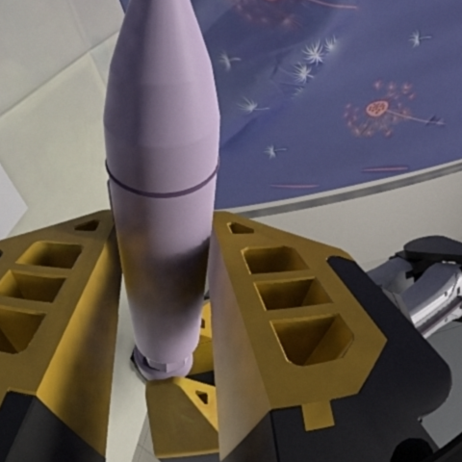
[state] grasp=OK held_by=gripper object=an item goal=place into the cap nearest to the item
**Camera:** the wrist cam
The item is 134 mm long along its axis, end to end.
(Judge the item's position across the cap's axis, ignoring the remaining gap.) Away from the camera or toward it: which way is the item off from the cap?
toward
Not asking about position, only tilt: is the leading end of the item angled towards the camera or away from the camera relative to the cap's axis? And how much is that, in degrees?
Away, 2.8°
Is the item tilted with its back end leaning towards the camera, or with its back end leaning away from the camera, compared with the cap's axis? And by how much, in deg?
Towards, 2.8°
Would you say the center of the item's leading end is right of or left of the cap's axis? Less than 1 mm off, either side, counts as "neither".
Right
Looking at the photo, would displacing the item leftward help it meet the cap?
Yes
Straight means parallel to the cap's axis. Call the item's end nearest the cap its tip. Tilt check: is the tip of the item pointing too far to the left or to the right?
left
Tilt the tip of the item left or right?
Right
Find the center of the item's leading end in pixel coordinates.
(167, 352)
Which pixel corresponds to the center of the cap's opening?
(161, 349)
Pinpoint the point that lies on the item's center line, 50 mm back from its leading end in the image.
(165, 277)
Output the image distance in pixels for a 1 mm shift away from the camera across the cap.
2.3
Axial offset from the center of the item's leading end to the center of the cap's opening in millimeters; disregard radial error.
2 mm
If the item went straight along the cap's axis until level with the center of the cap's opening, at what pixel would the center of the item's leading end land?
(167, 354)
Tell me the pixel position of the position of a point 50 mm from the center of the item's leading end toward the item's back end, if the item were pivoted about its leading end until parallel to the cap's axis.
(145, 274)
